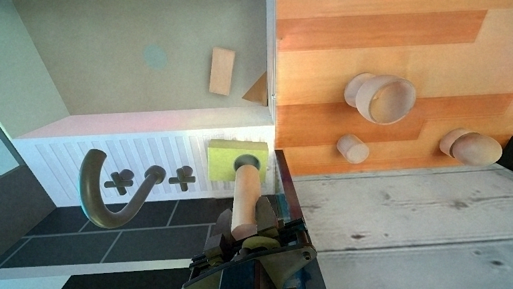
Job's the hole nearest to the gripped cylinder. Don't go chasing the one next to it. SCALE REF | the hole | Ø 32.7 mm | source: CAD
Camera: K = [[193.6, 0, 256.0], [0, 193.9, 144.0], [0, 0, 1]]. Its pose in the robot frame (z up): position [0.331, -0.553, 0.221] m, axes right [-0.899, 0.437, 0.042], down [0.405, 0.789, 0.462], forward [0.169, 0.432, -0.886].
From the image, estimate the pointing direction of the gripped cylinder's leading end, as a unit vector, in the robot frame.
[0.01, 0.01, -1.00]
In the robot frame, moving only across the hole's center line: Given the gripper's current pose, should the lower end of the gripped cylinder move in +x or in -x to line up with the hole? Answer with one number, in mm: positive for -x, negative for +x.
+2
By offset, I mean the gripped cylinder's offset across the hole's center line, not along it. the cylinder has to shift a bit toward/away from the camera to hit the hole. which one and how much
toward, 7 mm
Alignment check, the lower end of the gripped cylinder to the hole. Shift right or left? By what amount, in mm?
Left, 1 mm
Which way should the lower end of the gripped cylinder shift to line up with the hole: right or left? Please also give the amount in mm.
Left, 1 mm
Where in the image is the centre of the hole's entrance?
(247, 165)
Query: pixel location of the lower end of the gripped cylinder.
(247, 174)
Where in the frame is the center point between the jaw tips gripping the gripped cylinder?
(249, 211)
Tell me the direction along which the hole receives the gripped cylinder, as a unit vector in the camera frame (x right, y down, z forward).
[-0.04, -0.46, 0.89]
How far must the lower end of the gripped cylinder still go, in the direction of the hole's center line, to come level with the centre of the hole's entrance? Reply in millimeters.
10 mm
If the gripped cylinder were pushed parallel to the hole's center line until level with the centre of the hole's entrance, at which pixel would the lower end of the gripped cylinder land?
(247, 170)
